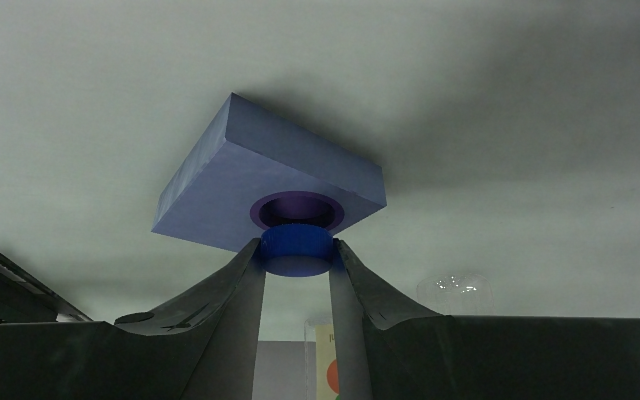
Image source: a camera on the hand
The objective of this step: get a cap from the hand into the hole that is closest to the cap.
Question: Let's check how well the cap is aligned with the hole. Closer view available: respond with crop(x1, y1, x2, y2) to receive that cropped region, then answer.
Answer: crop(240, 170, 370, 300)
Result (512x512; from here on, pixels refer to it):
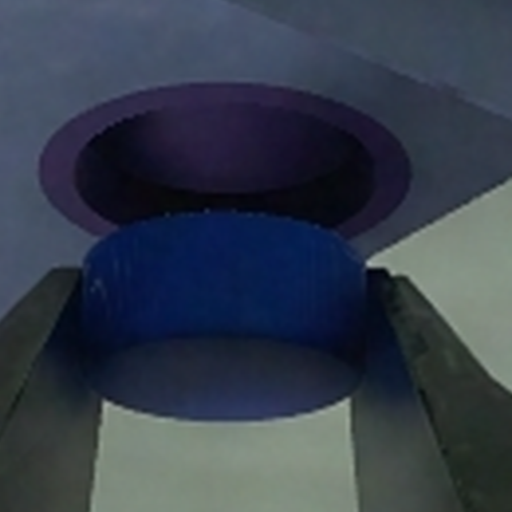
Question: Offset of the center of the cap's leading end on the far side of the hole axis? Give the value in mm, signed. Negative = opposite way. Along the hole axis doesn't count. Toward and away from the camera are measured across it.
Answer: 2
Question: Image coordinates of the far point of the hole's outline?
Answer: [225, 248]
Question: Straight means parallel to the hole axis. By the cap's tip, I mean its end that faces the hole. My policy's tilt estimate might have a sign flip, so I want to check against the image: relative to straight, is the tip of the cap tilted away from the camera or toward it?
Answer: The tip is tilted toward the camera.
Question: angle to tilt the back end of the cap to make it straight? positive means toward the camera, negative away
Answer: +2°
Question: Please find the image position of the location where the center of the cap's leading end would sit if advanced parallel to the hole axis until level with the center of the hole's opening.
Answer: [227, 192]
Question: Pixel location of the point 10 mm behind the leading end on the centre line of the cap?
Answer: [224, 361]
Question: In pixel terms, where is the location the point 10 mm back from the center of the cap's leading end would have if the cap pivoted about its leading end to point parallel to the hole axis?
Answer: [225, 360]
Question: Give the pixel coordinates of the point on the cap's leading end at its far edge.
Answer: [225, 323]
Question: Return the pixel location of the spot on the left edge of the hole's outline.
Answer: [73, 180]
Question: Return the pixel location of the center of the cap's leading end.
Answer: [226, 272]
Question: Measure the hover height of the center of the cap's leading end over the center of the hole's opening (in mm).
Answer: 10 mm
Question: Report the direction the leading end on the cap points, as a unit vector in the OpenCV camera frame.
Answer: [-0.01, -0.87, 0.49]
